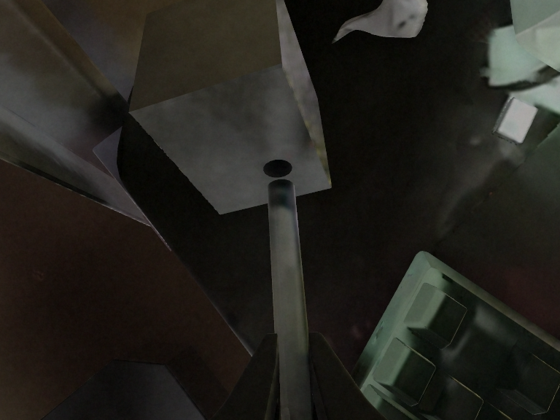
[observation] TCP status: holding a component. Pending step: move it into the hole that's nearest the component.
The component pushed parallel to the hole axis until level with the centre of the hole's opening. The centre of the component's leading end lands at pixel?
(279, 175)

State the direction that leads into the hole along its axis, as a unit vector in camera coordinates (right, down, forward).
[-0.06, -0.84, 0.54]

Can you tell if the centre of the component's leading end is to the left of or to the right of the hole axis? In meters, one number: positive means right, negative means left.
+0.001

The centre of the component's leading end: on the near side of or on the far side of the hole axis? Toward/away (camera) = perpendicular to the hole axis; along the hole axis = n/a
Far side

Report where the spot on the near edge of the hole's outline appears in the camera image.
(276, 159)

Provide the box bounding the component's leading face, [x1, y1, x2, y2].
[268, 175, 291, 189]

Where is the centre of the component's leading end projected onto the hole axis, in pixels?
(278, 176)

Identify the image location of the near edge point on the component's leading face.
(279, 175)

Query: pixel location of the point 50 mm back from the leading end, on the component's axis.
(291, 329)

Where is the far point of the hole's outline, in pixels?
(278, 177)

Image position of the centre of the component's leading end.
(280, 182)

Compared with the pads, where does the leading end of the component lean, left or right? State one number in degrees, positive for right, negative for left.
-2

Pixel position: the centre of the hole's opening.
(277, 168)

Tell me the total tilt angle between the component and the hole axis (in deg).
0 degrees
